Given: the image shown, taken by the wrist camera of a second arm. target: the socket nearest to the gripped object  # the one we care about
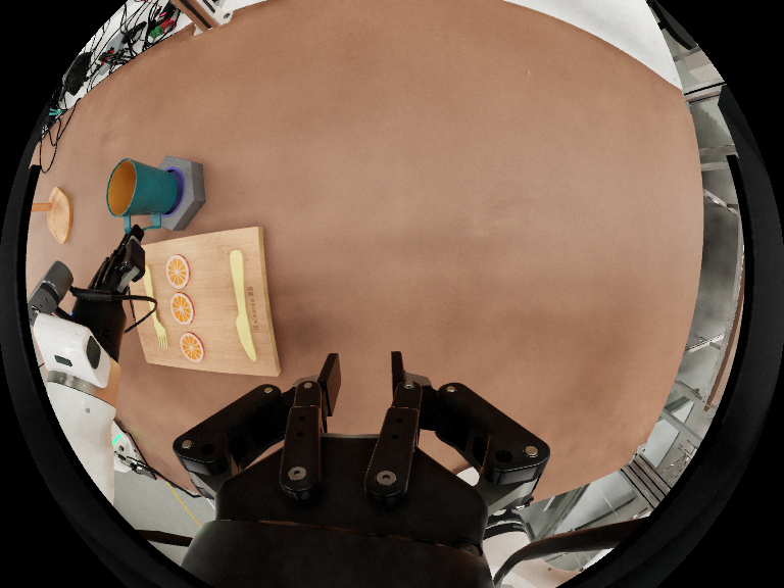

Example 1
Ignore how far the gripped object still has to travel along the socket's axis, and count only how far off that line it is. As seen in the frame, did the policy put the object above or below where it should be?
Below
